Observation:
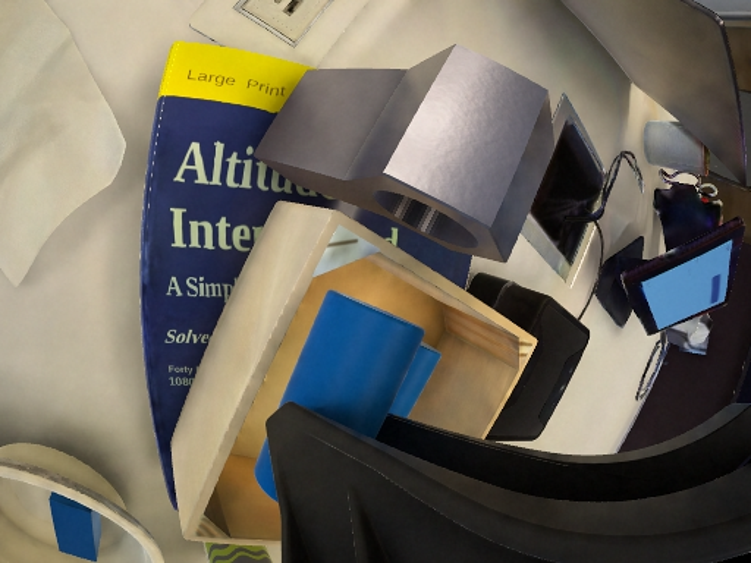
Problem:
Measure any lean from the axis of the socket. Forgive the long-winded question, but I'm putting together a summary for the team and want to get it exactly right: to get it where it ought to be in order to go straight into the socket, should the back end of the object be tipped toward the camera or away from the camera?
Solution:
Away
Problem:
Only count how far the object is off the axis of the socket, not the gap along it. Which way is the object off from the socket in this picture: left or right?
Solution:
left
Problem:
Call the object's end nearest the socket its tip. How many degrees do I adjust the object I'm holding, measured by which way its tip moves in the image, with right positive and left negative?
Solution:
4°
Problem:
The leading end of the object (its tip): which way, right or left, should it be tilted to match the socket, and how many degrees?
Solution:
Right, 4°
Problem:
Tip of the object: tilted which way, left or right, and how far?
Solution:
4° to the left
